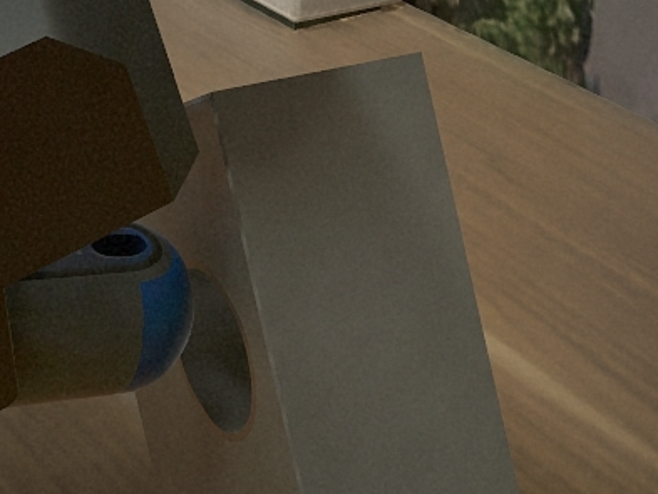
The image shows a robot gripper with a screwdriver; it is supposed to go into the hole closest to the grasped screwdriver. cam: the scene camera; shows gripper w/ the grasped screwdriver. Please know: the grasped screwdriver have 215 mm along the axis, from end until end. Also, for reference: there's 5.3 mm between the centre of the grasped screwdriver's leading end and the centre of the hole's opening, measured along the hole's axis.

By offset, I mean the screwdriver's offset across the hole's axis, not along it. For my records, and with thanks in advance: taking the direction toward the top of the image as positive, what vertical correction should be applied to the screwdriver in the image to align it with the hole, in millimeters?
-11.6 mm

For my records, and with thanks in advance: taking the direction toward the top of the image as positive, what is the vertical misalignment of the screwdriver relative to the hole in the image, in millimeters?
+11.6 mm

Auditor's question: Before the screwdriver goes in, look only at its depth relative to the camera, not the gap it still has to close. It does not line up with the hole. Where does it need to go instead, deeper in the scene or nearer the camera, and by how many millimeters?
Deeper in the scene, 5.3 mm

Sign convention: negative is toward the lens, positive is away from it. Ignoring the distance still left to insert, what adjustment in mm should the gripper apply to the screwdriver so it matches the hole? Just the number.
5.3

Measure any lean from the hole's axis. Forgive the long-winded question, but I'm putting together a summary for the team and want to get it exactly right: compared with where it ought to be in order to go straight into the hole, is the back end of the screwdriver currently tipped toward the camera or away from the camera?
Toward

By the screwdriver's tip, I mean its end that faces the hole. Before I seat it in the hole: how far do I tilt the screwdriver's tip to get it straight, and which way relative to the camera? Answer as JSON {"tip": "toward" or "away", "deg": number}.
{"tip": "toward", "deg": 5}

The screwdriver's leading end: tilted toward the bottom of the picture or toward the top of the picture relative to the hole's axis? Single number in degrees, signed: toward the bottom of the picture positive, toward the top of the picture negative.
9

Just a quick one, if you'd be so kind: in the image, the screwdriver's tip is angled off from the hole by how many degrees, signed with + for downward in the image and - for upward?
+9°

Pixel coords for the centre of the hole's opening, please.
[210, 351]

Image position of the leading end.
[180, 299]

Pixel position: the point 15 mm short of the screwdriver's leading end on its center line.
[111, 305]

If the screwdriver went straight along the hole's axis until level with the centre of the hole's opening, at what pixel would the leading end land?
[204, 292]

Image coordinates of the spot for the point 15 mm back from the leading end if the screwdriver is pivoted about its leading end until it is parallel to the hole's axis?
[111, 318]

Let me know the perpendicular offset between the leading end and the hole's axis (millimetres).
12.7
